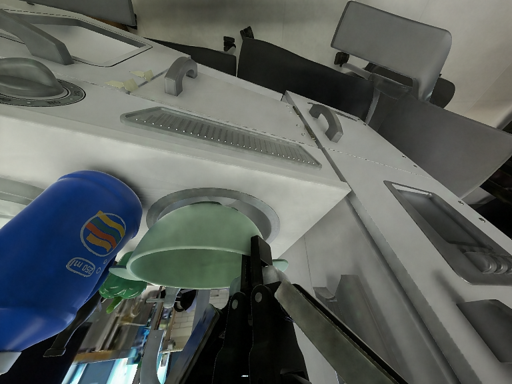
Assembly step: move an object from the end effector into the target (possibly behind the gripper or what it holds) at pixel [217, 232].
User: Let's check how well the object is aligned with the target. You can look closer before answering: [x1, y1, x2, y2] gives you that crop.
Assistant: [60, 60, 340, 340]
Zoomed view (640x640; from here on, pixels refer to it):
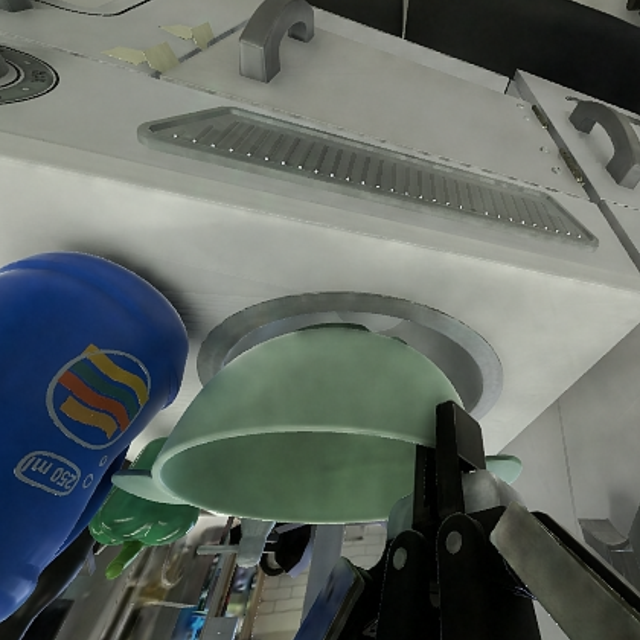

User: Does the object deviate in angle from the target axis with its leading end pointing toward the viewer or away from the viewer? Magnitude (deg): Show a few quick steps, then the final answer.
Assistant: Leading end at [349, 367]
50 mm back along its center line: [332, 472]
If it were straight, that would be at [333, 471]
The difference has a component of 0.7 px away from the viewer
At about 0.83 px/mm, that's 0.7 / 0.83 = 0.8 mm
Its tail end leans asin(0.8 / 50) = 1° that way, so its leading end points toward the viewer
Final answer: toward, 1 degree

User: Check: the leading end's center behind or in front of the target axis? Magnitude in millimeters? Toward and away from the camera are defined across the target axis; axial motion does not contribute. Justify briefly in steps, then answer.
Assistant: Leading end at [349, 367], target at [359, 393]
Gap along the axis ≈ 2.6 mm
Pushed straight in, it lands at [350, 362]
Its miss has a component of 30.0 px toward the viewer
Scale that way ≈ 0.97 px/mm
Offset = 30.0 / 0.97 = 30.9 mm
Final answer: in front, 30.9 mm
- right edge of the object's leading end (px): [420, 374]
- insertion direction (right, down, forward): [-0.06, -0.73, 0.68]
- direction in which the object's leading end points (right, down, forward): [-0.05, -0.74, 0.67]
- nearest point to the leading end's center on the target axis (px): [359, 397]
